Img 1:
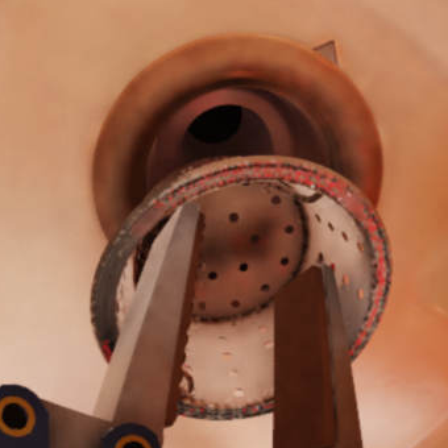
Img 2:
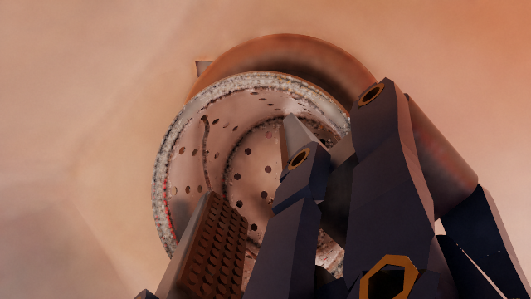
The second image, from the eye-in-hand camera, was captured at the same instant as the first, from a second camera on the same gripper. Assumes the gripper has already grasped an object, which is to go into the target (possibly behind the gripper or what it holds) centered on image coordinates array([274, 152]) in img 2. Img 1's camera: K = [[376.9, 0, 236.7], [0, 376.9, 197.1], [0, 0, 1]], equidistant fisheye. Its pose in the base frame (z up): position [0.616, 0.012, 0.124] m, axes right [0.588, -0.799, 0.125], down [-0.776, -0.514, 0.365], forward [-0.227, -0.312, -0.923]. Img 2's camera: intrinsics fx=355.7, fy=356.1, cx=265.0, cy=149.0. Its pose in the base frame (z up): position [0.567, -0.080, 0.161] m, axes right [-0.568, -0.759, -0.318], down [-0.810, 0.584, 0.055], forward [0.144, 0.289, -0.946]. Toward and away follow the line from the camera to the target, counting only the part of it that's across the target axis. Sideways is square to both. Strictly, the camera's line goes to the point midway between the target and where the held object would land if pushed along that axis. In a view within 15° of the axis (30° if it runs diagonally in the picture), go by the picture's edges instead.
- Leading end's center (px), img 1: (222, 246)
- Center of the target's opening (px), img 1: (245, 191)
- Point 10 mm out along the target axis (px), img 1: (250, 202)
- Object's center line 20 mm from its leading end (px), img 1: (235, 274)
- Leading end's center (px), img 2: (287, 186)
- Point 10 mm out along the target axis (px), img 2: (268, 153)
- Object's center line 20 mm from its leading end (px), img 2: (272, 187)
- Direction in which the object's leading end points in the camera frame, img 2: [0.35, 0.06, 0.94]
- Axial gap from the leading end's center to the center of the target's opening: 15 mm
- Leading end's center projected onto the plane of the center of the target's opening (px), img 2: (295, 181)
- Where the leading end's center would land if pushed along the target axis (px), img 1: (218, 227)
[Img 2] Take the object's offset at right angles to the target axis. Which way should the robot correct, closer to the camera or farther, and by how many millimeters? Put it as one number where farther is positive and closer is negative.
+5 mm
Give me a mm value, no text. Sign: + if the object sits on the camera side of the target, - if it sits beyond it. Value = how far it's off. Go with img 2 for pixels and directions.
5
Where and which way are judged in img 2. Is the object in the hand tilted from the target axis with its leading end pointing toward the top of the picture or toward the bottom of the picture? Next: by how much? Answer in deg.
Down, 7 degrees
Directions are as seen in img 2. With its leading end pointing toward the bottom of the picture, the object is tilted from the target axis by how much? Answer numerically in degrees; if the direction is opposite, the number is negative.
7
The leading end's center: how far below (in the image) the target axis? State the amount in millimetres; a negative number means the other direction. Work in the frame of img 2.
17
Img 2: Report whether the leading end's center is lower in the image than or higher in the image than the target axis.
Lower
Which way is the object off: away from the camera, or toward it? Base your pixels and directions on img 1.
away
